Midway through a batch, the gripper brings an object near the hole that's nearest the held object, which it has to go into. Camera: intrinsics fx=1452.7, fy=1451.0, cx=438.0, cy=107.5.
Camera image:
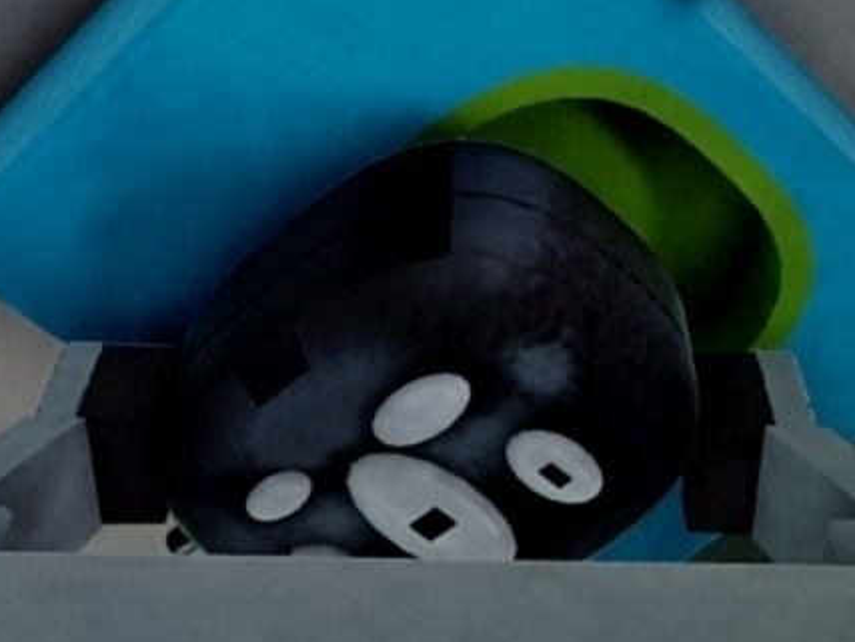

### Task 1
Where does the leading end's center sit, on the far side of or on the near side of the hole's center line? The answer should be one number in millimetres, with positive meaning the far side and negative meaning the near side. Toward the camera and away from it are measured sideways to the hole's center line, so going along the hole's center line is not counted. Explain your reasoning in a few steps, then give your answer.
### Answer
Leading end at (428, 337), hole at (528, 318)
Gap along the axis ≈ 4.4 mm
Pushed straight in, it lands at (427, 318)
Its miss has a component of 11.1 px to the near side
Scale that way ≈ 5.79 px/mm
Offset = 11.1 / 5.79 = 1.9 mm
=> -1.9
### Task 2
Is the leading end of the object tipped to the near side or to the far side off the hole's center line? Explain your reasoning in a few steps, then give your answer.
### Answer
If it were straight, the object would be seen about 38° from end-on
It's seen about 41° from end-on
Its back end leans 41 - 38 = 3° to the far side, so its leading end points to the near side
=> near side
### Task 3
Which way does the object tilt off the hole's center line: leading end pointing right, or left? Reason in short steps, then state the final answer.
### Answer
Leading end at (428, 337)
30 mm back along its center line: (421, 504)
If it were straight, that would be at (438, 495)
The difference has a component of 18.2 px left
At about 8.48 px/mm, that's 18.2 / 8.48 = 2.1 mm
Its back end leans asin(2.1 / 30) = 4° that way, so its leading end points right
=> right
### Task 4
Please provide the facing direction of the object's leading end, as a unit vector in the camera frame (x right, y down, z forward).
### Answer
[0.02, -0.52, 0.85]
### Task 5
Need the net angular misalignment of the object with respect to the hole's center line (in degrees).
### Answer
5
